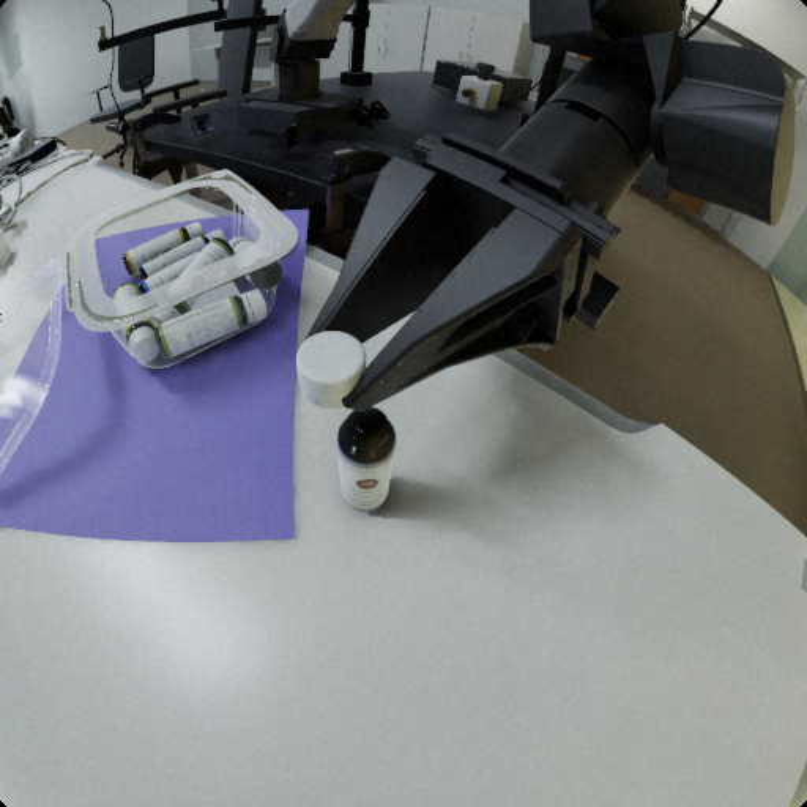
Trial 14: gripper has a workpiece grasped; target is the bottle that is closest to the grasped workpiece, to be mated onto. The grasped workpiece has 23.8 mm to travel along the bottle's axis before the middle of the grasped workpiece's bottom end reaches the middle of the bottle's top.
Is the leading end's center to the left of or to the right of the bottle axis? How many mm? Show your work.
Leading end at [332, 382], bottle at [367, 424]
Gap along the axis ≈ 23.8 mm
Pushed straight on, it lands at [335, 420]
Its miss has a component of 32.1 px to the left
Scale that way ≈ 2.67 px/mm
Offset = 32.1 / 2.67 = 12.0 mm
Answer: left, 12.0 mm
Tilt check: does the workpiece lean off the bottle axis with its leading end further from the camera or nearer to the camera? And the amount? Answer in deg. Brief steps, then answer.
Leading end at [332, 382]
10 mm back along its center line: [331, 362]
If it were straight, that would be at [330, 362]
The difference has a component of 0.0 px further from the camera
At about 2.5 px/mm, that's 0.0 / 2.5 = 0.0 mm
Its tail end leans asin(0.0 / 10) = 0° that way
Answer: 0°
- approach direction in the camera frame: [-0.10, 0.56, 0.82]
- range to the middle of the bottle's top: 14.6 cm
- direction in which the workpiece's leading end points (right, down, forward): [-0.11, 0.56, 0.82]
